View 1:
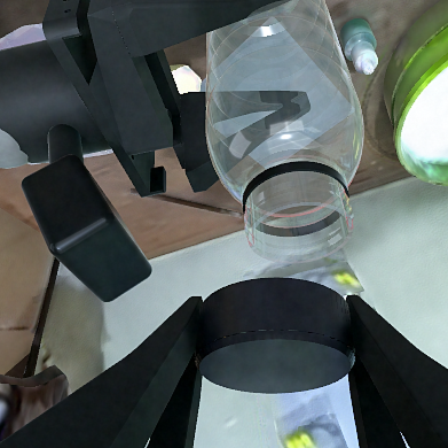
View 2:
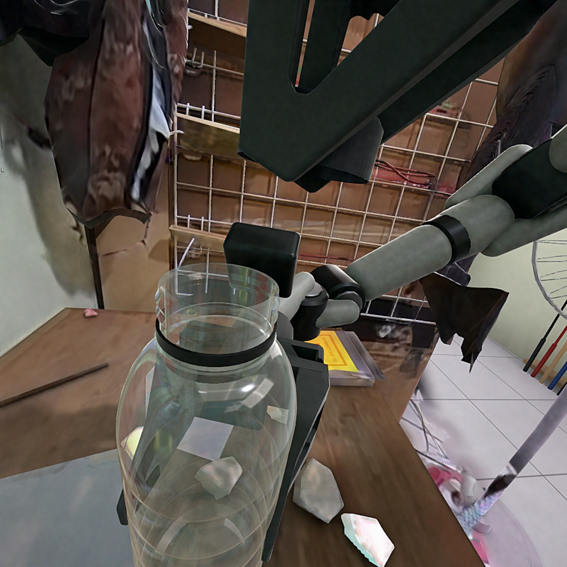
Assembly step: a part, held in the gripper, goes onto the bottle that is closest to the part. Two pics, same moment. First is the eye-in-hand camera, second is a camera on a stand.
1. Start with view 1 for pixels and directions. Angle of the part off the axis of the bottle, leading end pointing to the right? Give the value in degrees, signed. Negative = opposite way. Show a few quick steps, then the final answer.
Leading end at x=274, y=316
10 mm back along its center line: x=274, y=353
If it were straight, that would be at x=277, y=354
The difference has a component of 2.7 px to the left
At about 4.08 px/mm, that's 2.7 / 4.08 = 0.7 mm
Its back end leans asin(0.7 / 10) = 4° that way, so its leading end points to the right
Final answer: 4

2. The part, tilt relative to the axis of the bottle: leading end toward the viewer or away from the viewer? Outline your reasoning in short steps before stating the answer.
Leading end at x=274, y=316
10 mm back along its center line: x=274, y=353
If it were straight, that would be at x=277, y=354
The difference has a component of 0.6 px toward the viewer
At about 1.43 px/mm, that's 0.6 / 1.43 = 0.4 mm
Its back end leans asin(0.4 / 10) = 2° that way, so its leading end points away from the viewer
Final answer: Away

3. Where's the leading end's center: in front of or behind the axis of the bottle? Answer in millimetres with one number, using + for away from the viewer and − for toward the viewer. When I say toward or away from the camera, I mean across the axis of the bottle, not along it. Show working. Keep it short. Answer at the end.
View 1: leading end at x=274, y=316, bottle at x=300, y=236
View 2: leading end at x=303, y=169, bottle at x=222, y=282
Let g be the gap along the axis, d the offset away from view 1's camera, and s the offset to the right in view 1
s ≈ -10.8 mm
In view 1 it looks 19.5 mm out along the axis: 0.83 g + 0.56 d + 0.02 s = 19.5
In view 2 it looks 21.0 mm across the axis (right is positive): -0.94 d - 0.34 s = 21.0
Solving: g = 36.2 mm, d = -18.4 mm
Final answer: -18.4

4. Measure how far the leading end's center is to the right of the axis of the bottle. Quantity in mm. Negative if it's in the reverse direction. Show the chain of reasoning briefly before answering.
Leading end at x=274, y=316, bottle at x=300, y=236
Gap along the axis ≈ 36.2 mm
Pushed straight on, it lands at x=263, y=207
Its miss has a component of 32.9 px to the left
Scale that way ≈ 3.05 px/mm
Offset = 32.9 / 3.05 = 10.8 mm
Final answer: -10.8
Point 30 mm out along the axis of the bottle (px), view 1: x=313, y=317
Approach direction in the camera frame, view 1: [-0.08, -0.79, 0.60]
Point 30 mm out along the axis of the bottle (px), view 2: x=228, y=181
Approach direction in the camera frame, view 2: [-0.15, 0.91, 0.38]
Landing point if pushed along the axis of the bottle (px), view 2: x=284, y=281
